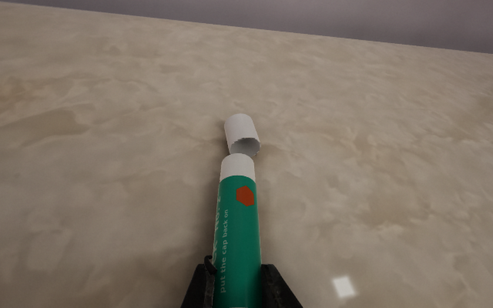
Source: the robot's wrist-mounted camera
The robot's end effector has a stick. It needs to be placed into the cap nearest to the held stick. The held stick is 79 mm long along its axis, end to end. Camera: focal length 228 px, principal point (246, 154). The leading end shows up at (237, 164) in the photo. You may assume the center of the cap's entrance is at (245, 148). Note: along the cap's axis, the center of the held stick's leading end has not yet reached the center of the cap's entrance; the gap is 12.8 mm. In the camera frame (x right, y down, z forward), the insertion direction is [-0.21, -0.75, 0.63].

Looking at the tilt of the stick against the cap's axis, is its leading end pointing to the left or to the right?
Right
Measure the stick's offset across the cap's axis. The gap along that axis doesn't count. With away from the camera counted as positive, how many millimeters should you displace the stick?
3.6 mm
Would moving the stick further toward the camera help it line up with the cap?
No
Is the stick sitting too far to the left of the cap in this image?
Yes
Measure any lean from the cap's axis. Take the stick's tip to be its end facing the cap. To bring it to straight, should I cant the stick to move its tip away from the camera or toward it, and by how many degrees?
Tip toward the camera, 8°
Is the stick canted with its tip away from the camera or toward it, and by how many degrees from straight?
Tip away from the camera, 8°
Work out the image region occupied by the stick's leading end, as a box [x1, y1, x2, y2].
[221, 152, 253, 175]
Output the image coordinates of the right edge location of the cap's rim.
(260, 144)
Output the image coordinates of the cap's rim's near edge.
(242, 138)
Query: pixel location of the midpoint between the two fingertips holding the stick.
(236, 277)
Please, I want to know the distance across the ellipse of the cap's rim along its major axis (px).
31 px
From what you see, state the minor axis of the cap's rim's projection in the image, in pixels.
20 px
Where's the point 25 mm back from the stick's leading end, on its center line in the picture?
(237, 202)
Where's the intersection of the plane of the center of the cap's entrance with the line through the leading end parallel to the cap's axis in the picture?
(233, 147)
